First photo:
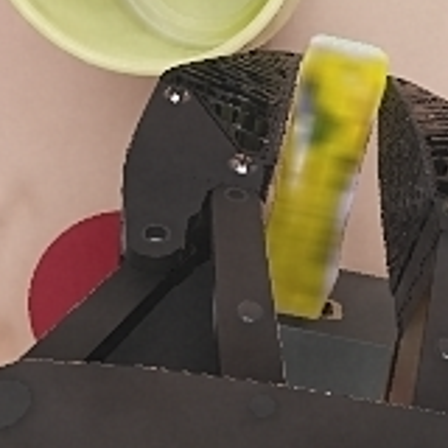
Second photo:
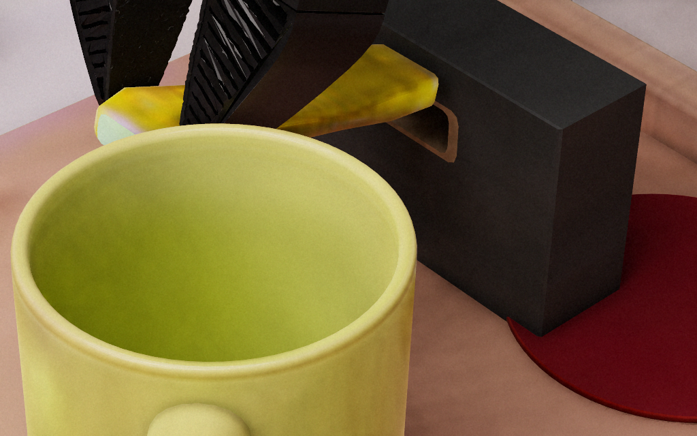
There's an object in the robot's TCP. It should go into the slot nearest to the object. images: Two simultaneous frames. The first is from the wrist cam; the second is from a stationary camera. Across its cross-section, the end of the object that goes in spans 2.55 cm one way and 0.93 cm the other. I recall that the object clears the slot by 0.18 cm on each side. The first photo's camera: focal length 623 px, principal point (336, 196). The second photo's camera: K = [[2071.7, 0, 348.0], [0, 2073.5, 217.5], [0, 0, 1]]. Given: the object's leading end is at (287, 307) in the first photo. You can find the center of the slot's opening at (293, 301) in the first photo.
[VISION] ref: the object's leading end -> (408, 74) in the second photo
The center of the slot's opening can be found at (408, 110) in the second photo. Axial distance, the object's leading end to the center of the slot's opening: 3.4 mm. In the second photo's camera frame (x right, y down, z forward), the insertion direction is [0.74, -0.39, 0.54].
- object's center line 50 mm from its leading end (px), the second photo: (262, 101)
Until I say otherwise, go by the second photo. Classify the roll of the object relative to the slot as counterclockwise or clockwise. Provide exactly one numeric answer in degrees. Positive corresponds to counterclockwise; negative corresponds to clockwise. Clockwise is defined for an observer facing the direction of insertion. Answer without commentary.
1
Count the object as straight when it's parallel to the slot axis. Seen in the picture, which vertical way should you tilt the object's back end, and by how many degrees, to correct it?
Down, 10°
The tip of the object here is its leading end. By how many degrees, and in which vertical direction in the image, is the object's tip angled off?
10° down
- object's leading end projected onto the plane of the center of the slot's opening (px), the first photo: (285, 316)
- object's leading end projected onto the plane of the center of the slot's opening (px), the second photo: (417, 69)
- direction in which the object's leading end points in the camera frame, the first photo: [-0.22, 0.85, 0.47]
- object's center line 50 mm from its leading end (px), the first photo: (317, 179)
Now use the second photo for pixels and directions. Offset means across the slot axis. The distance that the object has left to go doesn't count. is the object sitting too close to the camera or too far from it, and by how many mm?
too close to the camera, 11.4 mm
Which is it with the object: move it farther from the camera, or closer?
Move it farther from the camera, 11.4 mm.
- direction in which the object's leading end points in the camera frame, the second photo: [0.70, -0.18, 0.69]
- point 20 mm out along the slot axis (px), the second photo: (350, 139)
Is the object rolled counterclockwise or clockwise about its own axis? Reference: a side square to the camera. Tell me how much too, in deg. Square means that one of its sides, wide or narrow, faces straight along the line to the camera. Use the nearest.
clockwise, 32°
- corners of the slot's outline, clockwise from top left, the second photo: (370, 65), (449, 114), (446, 156), (369, 107)
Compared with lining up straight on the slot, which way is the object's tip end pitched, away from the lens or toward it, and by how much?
Away from the lens, 11°
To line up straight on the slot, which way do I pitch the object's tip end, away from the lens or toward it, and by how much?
Toward the lens, 11°
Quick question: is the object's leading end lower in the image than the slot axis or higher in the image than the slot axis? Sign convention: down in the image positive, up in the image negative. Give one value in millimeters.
-8.3
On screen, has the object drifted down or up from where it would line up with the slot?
Up
